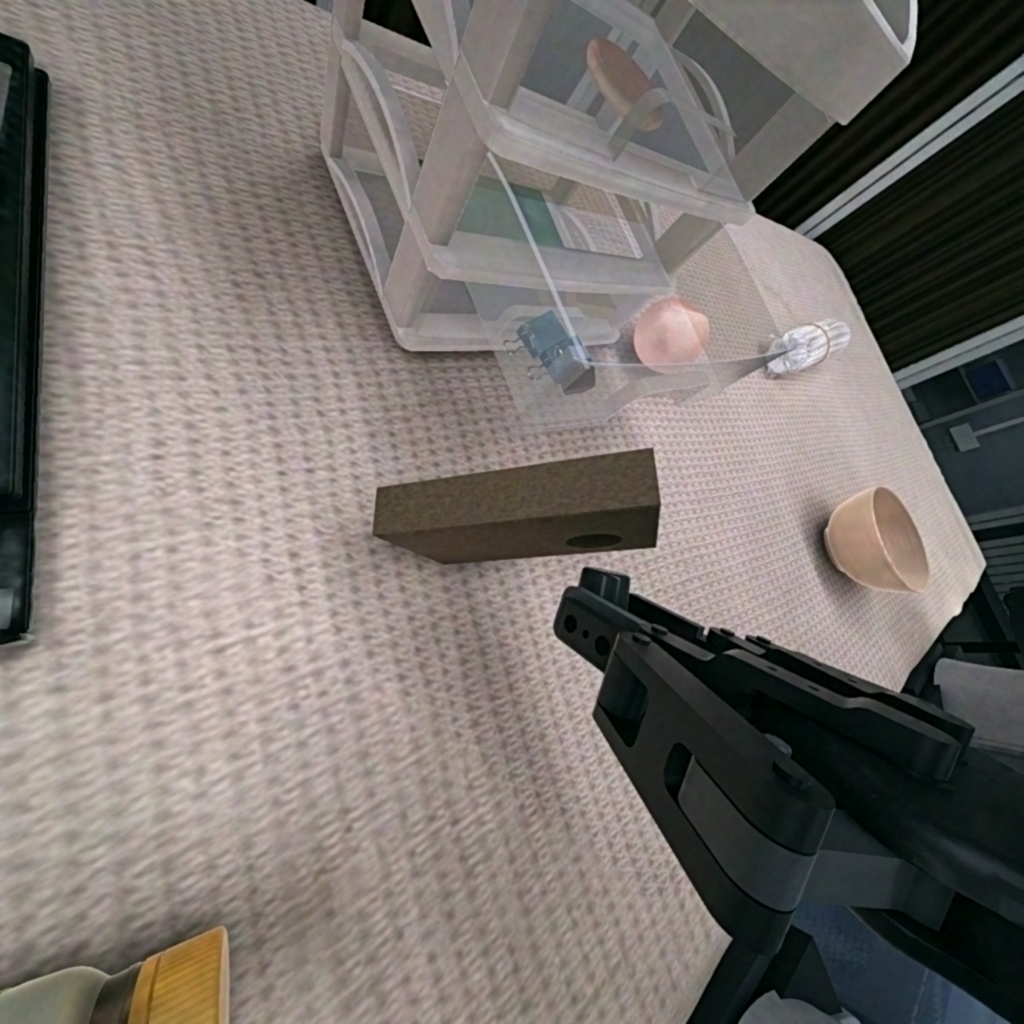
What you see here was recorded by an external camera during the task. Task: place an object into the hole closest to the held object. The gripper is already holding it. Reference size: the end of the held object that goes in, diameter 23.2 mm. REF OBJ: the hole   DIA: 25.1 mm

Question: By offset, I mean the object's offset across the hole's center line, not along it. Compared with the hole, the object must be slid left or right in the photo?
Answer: Left
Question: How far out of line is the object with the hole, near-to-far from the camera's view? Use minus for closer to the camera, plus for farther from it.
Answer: -3.8 mm
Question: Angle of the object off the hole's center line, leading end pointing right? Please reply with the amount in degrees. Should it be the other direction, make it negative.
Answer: 15
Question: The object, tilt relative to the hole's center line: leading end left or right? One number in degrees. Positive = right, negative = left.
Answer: 15
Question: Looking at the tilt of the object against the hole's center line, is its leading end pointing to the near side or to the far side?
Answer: Near side
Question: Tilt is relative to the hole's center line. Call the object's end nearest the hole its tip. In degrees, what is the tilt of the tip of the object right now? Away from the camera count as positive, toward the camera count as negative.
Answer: -14°
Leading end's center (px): (606, 570)
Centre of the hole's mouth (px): (593, 541)
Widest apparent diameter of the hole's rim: 57 px
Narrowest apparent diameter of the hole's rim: 14 px
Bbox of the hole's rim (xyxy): [565, 533, 622, 548]
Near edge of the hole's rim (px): (592, 534)
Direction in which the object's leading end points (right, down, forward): [0.19, -0.98, 0.03]
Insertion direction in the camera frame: [-0.01, -0.95, 0.32]
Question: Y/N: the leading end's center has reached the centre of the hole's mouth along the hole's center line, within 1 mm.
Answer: No
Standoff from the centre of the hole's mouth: 14.2 mm
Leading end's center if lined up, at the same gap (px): (596, 572)
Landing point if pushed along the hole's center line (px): (603, 538)
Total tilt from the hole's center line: 20°
